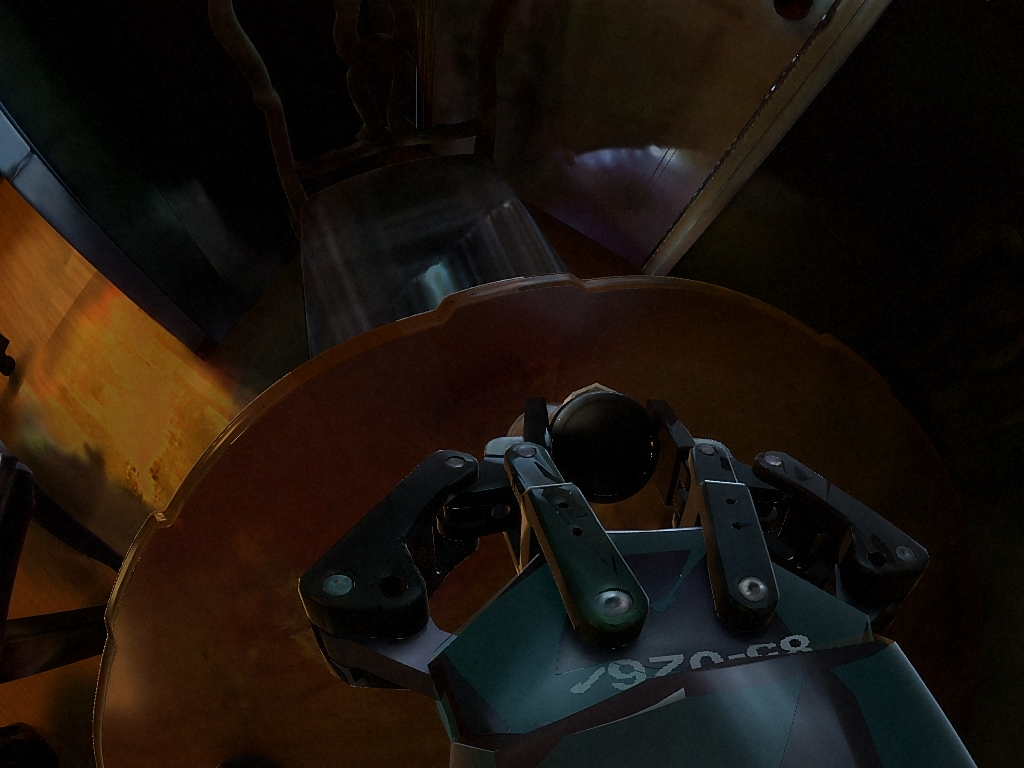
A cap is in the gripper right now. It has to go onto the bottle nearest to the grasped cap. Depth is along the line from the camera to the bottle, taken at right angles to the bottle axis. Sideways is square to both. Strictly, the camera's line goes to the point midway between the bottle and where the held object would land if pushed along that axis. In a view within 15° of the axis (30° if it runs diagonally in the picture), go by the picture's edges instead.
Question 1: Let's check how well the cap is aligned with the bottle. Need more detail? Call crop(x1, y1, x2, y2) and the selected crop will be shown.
crop(490, 340, 710, 560)
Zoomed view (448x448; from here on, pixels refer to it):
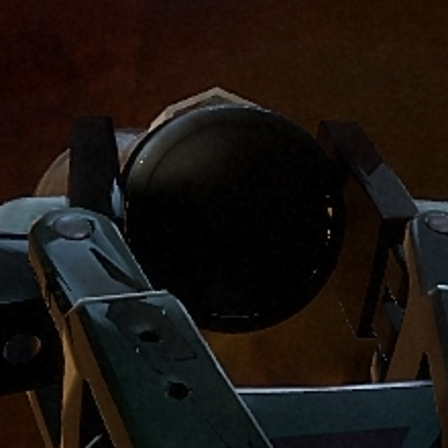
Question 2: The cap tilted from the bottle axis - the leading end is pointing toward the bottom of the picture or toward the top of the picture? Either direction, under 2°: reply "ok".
up
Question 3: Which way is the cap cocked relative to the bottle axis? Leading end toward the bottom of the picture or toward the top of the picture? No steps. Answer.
up
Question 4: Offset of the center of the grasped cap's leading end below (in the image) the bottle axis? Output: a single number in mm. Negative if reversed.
7.8
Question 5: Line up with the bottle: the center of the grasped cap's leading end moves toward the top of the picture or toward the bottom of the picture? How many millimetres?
up, 7.8 mm
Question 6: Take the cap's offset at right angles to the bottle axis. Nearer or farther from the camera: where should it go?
farther
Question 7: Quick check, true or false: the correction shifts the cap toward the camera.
False
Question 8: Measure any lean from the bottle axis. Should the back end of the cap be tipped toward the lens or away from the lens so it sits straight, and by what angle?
Away from the lens, 13.9°
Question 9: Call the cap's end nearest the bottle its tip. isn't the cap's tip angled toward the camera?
no
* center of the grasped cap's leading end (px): (215,210)
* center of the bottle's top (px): (220,157)
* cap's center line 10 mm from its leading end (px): (228,215)
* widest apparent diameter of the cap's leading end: 205 px
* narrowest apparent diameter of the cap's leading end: 199 px
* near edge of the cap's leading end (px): (125,261)
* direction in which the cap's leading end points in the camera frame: [-0.02, 0.04, 1.00]
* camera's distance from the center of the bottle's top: 19.7 cm
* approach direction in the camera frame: [-0.15, 0.29, 0.95]
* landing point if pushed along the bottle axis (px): (170,234)
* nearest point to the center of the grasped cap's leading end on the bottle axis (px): (272,121)
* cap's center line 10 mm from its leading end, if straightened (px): (235,199)
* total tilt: 16.3°
